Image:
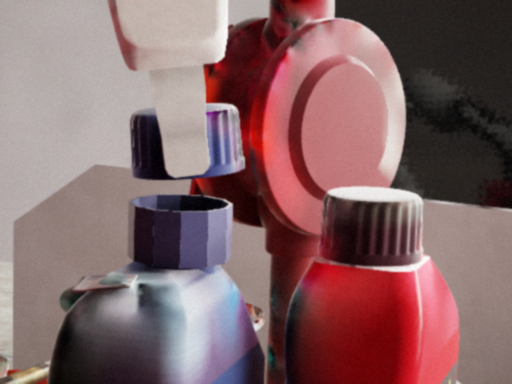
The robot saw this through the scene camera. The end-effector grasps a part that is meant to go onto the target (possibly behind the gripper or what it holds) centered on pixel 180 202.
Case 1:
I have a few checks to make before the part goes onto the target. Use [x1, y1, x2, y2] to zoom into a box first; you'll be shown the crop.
[60, 100, 290, 330]
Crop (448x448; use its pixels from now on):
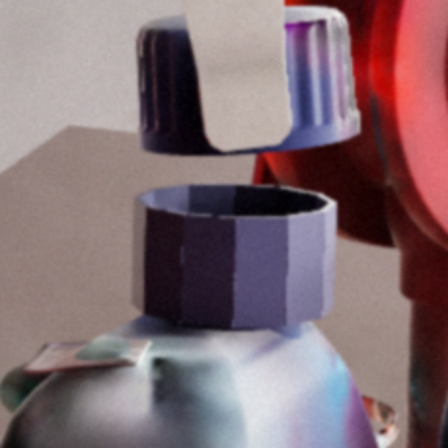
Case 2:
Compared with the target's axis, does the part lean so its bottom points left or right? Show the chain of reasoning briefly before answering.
Bottom at (250, 137)
10 mm back along its center line: (246, 92)
If it were straight, that would be at (251, 92)
The difference has a component of 4.6 px left
At about 4.59 px/mm, that's 4.6 / 4.59 = 1.0 mm
Its upper end leans asin(1.0 / 10) = 6° that way, so its bottom points right
Answer: right
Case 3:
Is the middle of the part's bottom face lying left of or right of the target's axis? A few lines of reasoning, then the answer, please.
Bottom at (250, 137), target at (235, 200)
Gap along the axis ≈ 10.2 mm
Pushed straight on, it lands at (248, 183)
Its miss has a component of 12.6 px right
Scale that way ≈ 4.65 px/mm
Offset = 12.6 / 4.65 = 2.7 mm
Answer: right
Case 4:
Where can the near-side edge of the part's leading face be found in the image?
(249, 154)
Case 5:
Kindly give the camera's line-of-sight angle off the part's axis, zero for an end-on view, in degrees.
82
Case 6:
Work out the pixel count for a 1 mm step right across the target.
4.8
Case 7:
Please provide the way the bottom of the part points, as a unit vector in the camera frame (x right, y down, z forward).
[0.06, 0.98, 0.16]
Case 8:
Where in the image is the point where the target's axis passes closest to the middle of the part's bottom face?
(236, 152)
